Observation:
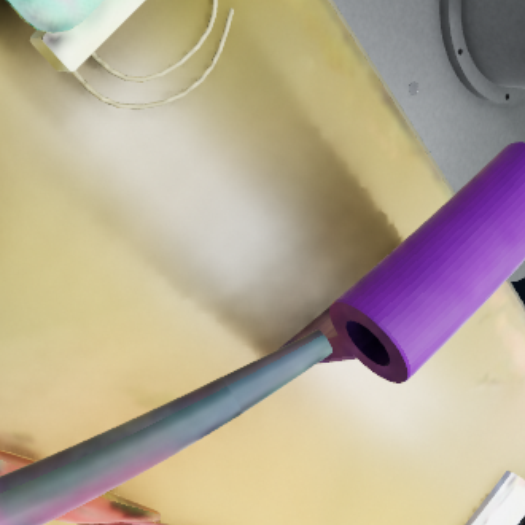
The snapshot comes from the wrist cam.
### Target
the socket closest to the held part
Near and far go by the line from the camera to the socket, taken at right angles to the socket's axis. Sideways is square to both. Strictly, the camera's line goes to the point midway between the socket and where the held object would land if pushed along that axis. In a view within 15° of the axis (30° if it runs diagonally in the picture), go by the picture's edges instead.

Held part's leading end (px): [324, 341]
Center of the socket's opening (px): [367, 343]
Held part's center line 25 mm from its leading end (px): [207, 408]
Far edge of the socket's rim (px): [359, 350]
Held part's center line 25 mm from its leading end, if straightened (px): [221, 425]
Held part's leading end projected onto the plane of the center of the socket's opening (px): [340, 327]
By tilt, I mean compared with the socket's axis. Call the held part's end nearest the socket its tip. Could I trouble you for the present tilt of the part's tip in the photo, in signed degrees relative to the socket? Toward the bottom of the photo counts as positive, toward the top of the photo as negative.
+9°
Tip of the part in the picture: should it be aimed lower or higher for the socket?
higher
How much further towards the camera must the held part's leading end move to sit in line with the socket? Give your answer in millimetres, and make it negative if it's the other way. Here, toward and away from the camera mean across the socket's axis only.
4.8
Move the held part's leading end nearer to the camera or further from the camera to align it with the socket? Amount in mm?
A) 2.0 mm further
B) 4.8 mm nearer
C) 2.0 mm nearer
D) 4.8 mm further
B
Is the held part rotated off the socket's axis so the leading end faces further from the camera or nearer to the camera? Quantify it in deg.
6 degrees nearer
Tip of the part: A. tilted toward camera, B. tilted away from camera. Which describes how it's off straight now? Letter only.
A
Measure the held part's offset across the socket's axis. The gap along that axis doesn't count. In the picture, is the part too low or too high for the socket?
It's too high in the picture.
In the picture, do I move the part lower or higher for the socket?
Move it lower in the picture.
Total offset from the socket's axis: 7.3 mm
